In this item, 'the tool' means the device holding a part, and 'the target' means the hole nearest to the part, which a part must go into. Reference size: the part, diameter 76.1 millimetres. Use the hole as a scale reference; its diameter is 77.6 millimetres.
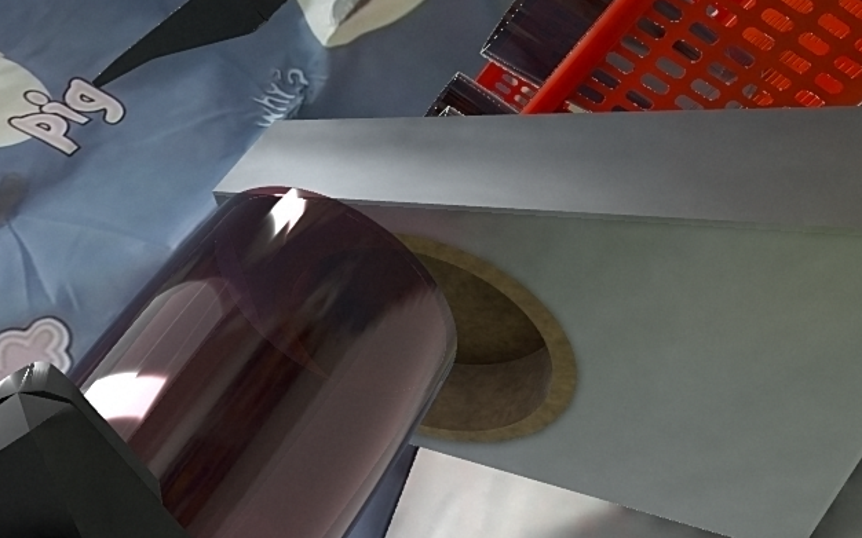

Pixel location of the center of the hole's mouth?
(406, 348)

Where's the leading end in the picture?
(319, 301)

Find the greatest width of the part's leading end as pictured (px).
282 px

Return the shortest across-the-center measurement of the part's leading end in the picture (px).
165 px

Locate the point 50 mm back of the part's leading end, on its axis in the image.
(214, 438)

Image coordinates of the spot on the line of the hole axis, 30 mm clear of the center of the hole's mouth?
(371, 426)

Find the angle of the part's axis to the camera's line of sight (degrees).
55°

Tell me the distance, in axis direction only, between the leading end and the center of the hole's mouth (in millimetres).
13.2 mm

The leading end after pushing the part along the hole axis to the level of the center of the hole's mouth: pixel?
(337, 270)

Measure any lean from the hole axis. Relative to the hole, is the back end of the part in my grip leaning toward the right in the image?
No

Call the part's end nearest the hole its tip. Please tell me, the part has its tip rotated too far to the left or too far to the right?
Too far to the right.

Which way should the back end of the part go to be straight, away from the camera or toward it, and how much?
Toward the camera, 2 degrees.

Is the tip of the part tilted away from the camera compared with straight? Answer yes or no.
no

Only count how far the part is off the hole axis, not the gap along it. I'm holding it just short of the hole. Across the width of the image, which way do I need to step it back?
To the right.

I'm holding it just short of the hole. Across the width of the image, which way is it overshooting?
To the left.

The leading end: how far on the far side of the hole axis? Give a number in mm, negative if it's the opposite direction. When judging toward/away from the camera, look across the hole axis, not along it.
-17.8

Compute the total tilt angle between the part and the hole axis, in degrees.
6°
